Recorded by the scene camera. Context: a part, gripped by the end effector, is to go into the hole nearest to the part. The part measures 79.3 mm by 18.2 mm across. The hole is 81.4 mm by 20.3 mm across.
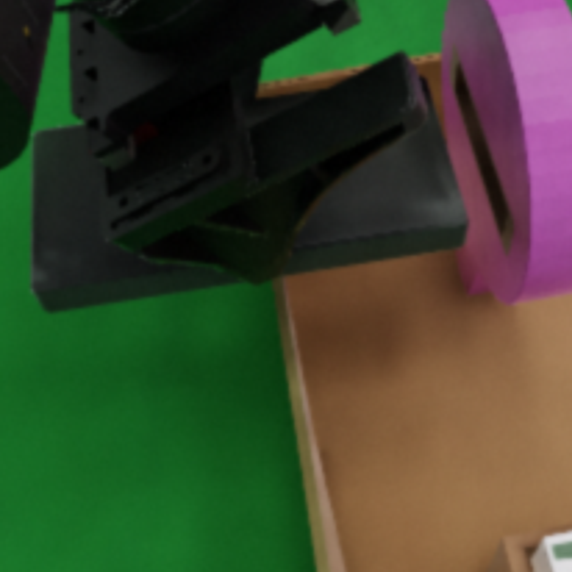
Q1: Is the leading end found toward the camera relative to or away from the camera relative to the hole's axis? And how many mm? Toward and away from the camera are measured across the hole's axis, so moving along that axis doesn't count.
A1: Unclear from this view: somewhere between 29.0 mm toward and 8.0 mm toward. A closer look or another angle would help.
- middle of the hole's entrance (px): [479, 145]
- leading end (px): [446, 157]
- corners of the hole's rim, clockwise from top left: [457, 57], [508, 210], [502, 239], [454, 90]
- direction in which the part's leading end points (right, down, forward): [0.99, -0.16, 0.07]
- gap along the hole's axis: 17.4 mm
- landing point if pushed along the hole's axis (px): [488, 150]
